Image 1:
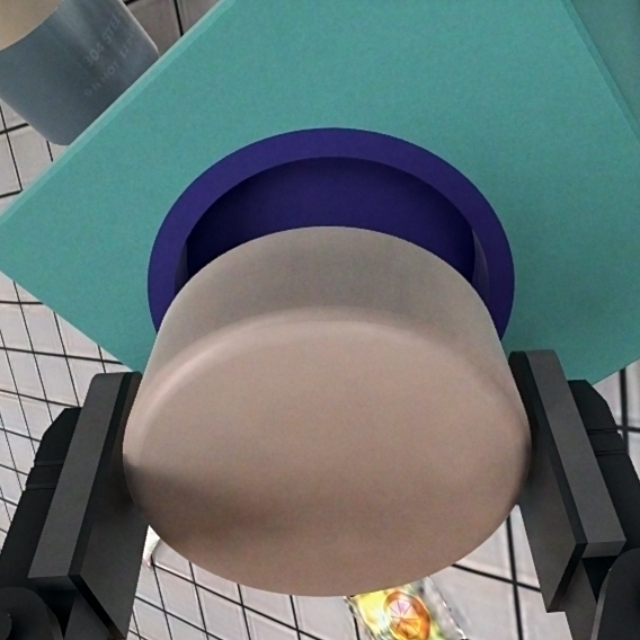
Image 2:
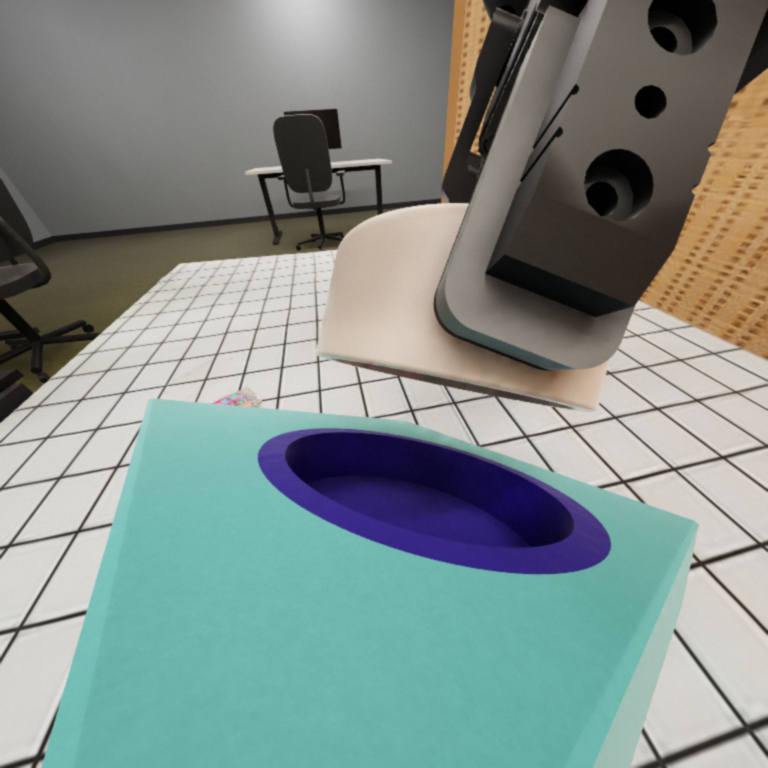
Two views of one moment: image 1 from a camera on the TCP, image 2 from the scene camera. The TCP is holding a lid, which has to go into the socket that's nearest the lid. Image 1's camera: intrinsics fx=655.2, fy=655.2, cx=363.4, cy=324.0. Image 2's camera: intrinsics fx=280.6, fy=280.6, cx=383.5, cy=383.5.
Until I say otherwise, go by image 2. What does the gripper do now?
Shift the lid 1.3 mm left. Then push it straight in.
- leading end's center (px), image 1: (329, 377)
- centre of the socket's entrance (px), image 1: (334, 307)
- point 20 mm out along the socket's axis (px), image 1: (336, 365)
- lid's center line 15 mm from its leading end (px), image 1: (330, 434)
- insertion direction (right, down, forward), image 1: [-0.06, -0.57, 0.82]
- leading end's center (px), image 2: (441, 383)
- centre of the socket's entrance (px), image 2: (420, 466)
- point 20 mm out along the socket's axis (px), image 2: (435, 391)
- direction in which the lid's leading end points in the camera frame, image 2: [-0.21, 0.98, 0.02]
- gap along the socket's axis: 22.4 mm
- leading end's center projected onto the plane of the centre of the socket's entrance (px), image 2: (424, 469)
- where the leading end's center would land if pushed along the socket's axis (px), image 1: (328, 312)
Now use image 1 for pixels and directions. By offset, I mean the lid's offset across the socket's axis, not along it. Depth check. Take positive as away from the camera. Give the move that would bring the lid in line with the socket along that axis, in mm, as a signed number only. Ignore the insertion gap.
-1.1
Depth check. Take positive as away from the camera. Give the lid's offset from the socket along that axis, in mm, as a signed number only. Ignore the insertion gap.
+1.1
